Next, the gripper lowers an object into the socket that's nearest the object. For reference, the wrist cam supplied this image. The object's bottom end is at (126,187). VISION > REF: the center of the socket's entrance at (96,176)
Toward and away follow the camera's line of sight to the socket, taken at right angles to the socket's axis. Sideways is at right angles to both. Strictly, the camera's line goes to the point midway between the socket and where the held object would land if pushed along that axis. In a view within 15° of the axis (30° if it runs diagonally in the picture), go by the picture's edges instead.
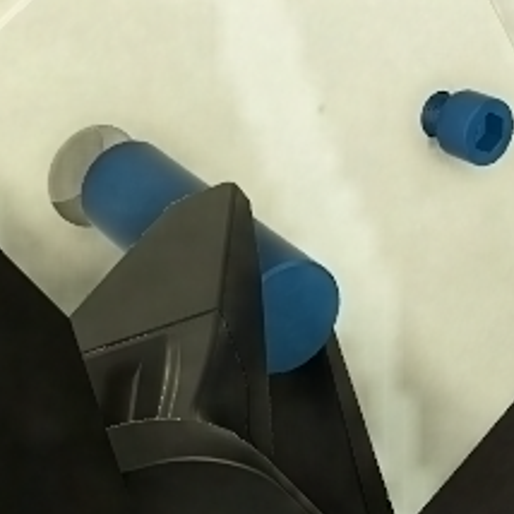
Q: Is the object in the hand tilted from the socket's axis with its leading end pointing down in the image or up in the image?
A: Up
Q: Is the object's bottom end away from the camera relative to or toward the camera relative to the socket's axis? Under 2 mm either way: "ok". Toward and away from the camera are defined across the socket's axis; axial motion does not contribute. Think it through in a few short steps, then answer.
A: Leading end at (126,187), socket at (96,176)
Gap along the axis ≈ 4.5 mm
Pushed straight in, it lands at (112,180)
Its miss has a component of 15.5 px away from the camera
Scale that way ≈ 5.26 px/mm
Offset = 15.5 / 5.26 = 2.9 mm
Answer: Away
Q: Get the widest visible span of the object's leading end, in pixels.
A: 101 px
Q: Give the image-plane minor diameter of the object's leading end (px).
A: 85 px
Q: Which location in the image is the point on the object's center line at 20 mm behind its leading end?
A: (184,234)
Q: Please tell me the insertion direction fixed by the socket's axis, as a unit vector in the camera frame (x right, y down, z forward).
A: [-0.56, -0.24, 0.80]
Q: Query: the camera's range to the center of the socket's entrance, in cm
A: 20.1 cm
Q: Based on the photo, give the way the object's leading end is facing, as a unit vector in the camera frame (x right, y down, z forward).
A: [-0.50, -0.30, 0.81]
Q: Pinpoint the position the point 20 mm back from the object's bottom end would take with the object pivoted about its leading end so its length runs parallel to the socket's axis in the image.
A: (192,226)
